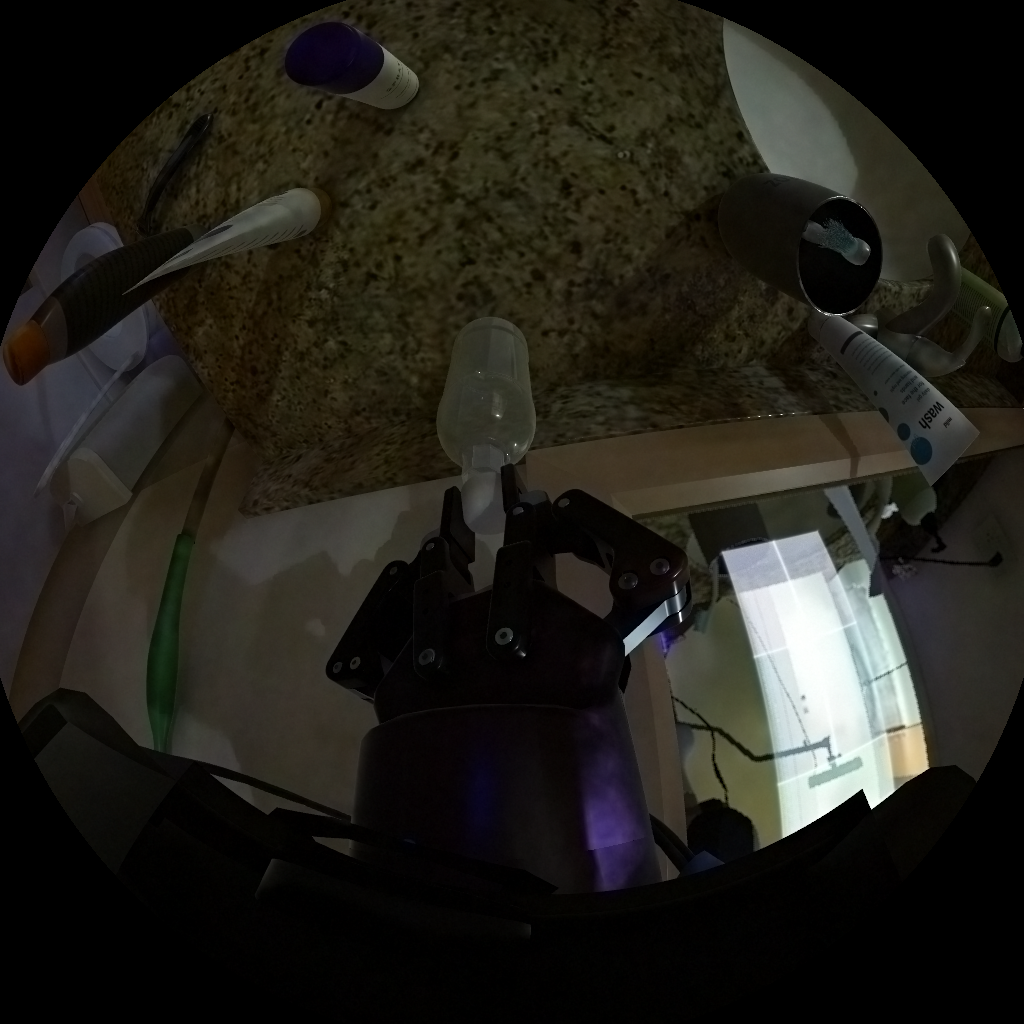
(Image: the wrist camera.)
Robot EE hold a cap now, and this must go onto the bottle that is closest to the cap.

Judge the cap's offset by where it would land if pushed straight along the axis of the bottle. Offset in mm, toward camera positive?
-5.2 mm
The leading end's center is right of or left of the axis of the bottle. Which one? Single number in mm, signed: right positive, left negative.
+2.6
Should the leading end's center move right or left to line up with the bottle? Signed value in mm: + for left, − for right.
+2.6
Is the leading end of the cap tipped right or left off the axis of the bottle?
left
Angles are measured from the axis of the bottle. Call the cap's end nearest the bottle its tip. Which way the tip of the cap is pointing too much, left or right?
It points too much to the left.
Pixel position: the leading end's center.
[487, 491]
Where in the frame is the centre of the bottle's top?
[483, 480]
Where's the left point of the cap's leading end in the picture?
[460, 492]
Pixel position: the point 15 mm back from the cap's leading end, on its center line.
[491, 513]
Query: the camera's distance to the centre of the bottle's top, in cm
18.9 cm
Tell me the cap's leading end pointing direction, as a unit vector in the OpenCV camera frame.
[-0.15, -0.77, 0.61]
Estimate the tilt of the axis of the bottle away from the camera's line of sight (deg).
46°
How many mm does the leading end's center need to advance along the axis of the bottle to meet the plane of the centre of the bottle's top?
2.6 mm
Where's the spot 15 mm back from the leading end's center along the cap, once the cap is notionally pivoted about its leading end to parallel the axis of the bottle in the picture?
[487, 513]
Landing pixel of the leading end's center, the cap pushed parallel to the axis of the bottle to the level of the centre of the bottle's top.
[488, 487]
